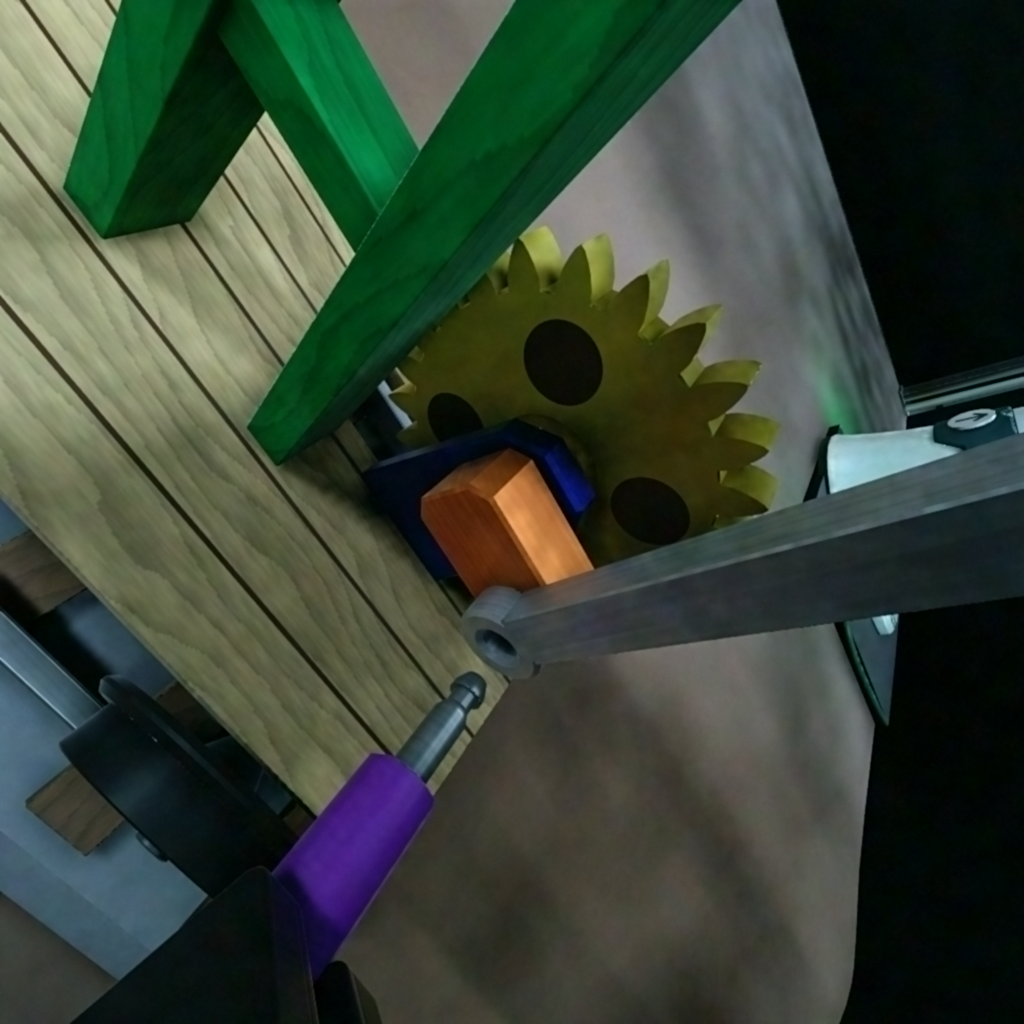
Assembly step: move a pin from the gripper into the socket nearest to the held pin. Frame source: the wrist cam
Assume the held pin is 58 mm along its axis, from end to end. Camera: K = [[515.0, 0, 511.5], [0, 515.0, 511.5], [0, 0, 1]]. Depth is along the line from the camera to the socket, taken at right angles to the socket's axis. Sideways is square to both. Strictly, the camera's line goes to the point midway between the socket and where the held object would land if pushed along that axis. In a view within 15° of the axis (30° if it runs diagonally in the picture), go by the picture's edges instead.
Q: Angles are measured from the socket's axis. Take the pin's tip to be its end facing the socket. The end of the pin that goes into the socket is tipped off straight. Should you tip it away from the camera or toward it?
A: toward

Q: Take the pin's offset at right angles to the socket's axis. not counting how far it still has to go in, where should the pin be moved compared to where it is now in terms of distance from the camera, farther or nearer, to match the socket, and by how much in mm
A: nearer, 9.9 mm

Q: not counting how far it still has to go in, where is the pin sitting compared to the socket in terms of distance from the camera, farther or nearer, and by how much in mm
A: farther, 9.9 mm

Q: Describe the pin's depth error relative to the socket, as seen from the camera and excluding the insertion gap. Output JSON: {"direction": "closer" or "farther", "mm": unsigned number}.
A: {"direction": "farther", "mm": 9.9}
